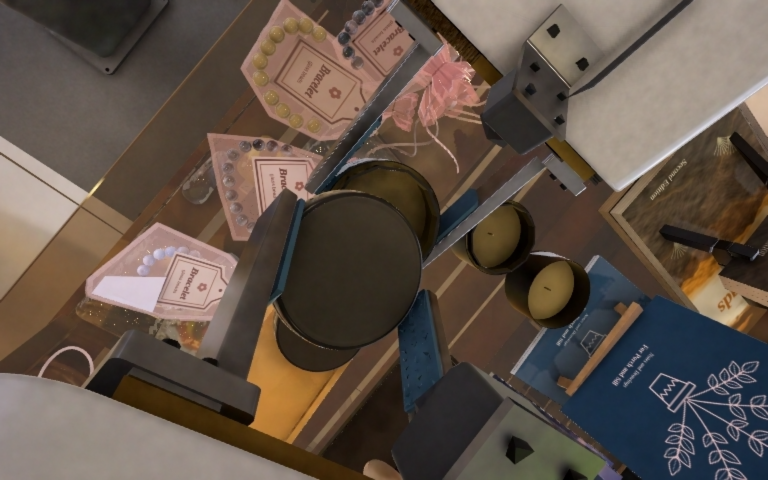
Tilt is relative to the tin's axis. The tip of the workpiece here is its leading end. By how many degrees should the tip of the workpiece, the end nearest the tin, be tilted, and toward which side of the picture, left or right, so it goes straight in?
12° to the right

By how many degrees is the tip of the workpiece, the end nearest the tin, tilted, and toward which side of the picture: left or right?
12° to the left

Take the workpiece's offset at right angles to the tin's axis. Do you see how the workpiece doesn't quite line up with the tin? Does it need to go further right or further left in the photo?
It needs to go further right.

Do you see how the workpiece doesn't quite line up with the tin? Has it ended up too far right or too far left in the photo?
It's ended up too far left.

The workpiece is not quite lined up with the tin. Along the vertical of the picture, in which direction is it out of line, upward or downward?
Downward

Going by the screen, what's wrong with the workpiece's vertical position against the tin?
It's low

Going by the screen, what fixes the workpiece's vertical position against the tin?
Bring it higher

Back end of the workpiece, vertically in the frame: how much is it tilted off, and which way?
5°, up
